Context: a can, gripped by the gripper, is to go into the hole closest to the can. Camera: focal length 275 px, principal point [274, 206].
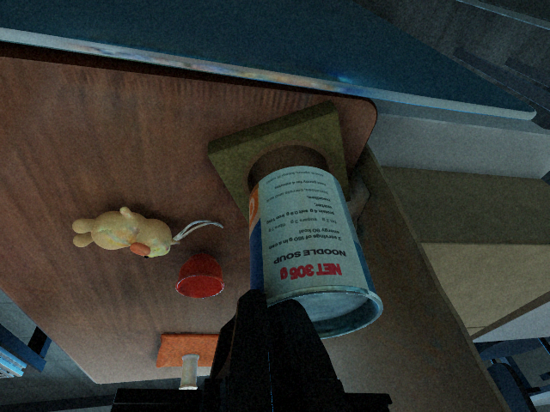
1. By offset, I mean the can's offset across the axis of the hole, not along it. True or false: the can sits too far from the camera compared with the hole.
False
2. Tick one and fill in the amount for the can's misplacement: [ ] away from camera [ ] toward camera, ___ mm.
Toward camera, 5.7 mm
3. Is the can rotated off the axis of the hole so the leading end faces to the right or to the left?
right
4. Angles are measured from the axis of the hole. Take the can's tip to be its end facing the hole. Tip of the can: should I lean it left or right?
Left.
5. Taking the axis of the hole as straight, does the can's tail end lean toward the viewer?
no
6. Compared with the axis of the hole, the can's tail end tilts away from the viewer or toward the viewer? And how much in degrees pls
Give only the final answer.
2° away
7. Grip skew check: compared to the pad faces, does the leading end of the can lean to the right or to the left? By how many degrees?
1° left
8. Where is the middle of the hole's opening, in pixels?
[288, 180]
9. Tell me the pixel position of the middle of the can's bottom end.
[295, 201]
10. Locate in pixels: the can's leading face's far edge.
[302, 228]
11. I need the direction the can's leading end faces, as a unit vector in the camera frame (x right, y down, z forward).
[-0.07, -0.74, 0.67]
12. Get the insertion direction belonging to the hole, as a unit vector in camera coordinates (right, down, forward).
[-0.12, -0.71, 0.70]
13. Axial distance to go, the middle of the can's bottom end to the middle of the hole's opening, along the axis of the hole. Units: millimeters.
28.6 mm
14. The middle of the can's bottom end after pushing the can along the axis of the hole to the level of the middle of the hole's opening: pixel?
[288, 174]
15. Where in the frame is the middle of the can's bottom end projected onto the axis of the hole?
[295, 207]
